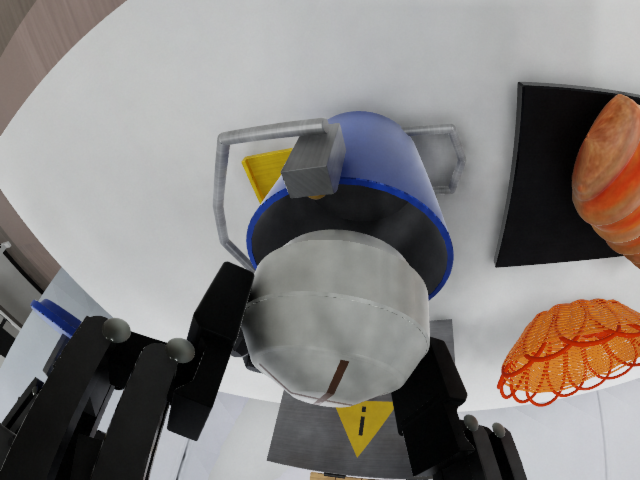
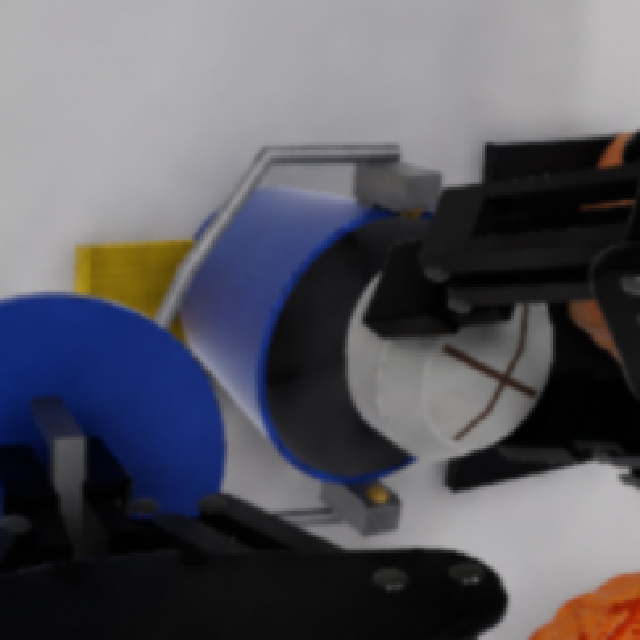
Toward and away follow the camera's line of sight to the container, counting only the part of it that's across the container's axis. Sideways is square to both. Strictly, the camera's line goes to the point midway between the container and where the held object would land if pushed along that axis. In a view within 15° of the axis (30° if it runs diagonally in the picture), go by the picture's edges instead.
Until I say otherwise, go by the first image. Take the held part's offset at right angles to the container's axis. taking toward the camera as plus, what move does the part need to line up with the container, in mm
-7.7 mm
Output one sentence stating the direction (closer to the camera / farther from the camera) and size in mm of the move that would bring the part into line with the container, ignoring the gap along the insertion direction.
Move it 7.7 mm farther from the camera.
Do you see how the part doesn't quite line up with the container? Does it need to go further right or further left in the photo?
It needs to go further right.
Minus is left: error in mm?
-0.8 mm
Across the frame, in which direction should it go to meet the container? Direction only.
right
